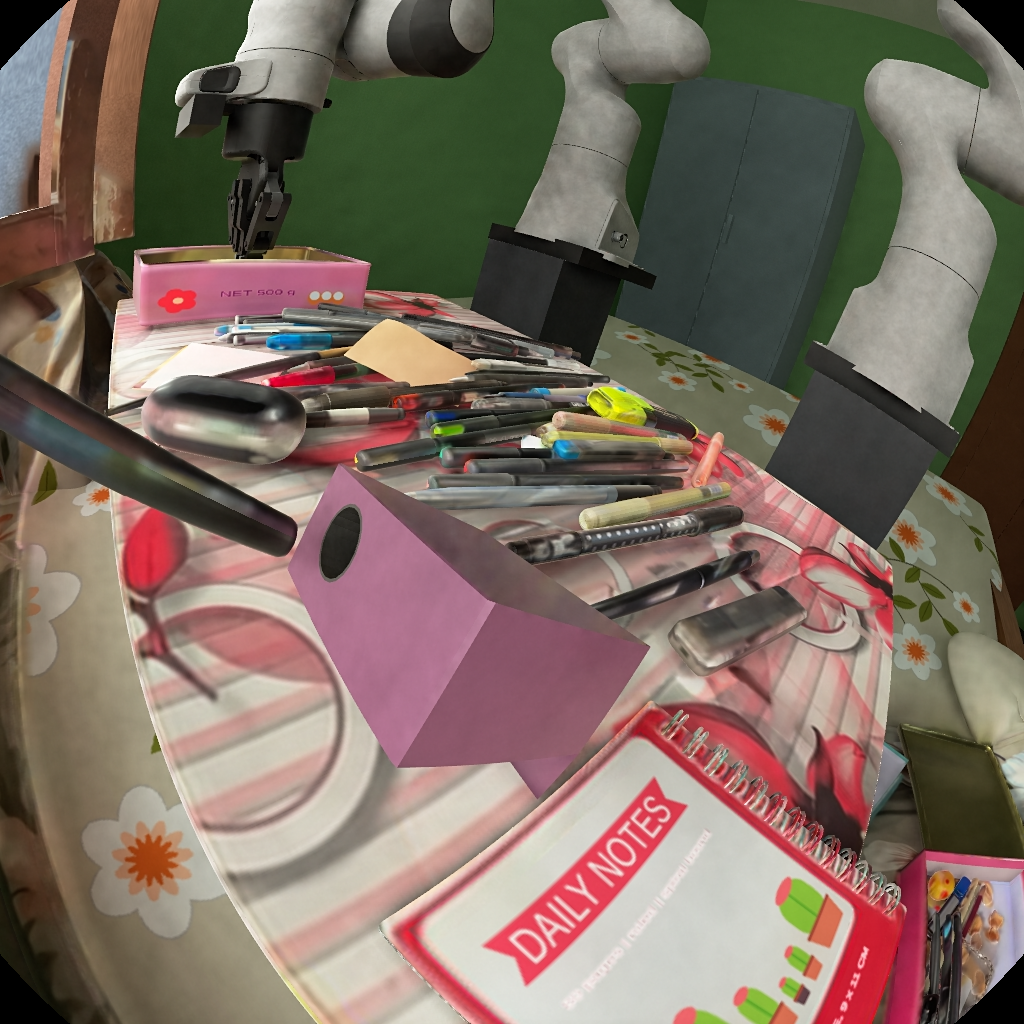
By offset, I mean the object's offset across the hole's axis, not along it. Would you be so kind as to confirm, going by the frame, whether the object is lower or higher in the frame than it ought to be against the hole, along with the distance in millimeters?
Lower, 2.6 mm
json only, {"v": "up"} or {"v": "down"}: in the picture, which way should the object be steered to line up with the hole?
{"v": "up"}
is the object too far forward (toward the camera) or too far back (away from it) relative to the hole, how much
too far back, 1.6 mm
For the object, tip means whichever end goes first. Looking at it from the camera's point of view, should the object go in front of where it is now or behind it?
front
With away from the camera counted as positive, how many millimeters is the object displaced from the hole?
1.6 mm
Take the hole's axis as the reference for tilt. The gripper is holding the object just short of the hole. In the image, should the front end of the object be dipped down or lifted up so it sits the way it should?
up
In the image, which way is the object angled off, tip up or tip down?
Tip down
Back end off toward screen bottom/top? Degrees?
Toward screen top, 3°
